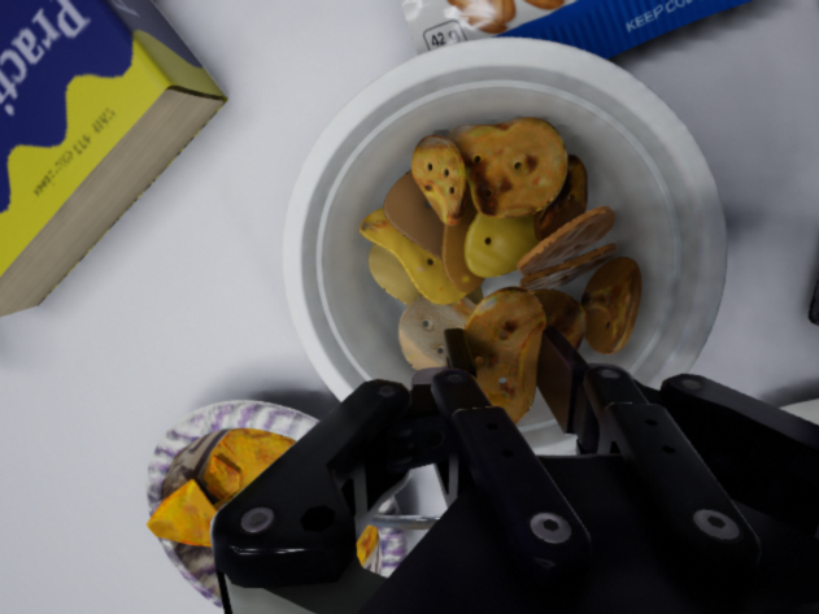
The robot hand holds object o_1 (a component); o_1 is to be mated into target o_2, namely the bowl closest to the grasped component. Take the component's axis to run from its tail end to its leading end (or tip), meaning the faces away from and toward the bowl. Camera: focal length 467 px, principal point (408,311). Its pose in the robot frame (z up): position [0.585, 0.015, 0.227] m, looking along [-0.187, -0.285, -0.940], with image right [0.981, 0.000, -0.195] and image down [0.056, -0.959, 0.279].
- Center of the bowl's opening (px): (483,281)
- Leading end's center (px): (497,359)
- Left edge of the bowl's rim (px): (298,265)
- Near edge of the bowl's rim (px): (504,63)
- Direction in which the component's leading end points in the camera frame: [0.09, -0.37, 0.93]
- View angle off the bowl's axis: 12.8°
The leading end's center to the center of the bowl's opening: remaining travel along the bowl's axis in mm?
Hard to tell from nearly end-on: roughly 0 to 11 mm. A side view would help.
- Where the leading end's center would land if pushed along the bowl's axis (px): (497,355)
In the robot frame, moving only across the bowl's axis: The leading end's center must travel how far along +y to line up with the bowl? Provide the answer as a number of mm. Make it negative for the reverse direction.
27.9
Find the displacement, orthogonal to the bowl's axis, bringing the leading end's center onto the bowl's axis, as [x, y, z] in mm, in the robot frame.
[-6.4, 27.9, 0.0]
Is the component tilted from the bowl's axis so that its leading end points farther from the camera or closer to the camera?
Closer
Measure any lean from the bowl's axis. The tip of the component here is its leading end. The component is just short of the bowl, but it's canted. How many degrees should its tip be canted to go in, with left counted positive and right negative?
-6.5°
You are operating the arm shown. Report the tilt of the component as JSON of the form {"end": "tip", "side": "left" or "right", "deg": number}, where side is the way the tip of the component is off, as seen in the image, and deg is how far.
{"end": "tip", "side": "left", "deg": 6.5}
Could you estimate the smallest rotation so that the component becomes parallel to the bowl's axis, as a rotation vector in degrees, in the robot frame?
[-5, -6, 0]
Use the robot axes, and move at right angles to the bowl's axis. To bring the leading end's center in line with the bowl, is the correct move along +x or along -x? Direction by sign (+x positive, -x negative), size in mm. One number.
-6.4
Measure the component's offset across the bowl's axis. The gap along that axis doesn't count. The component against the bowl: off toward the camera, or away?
away
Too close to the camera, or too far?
Too far.
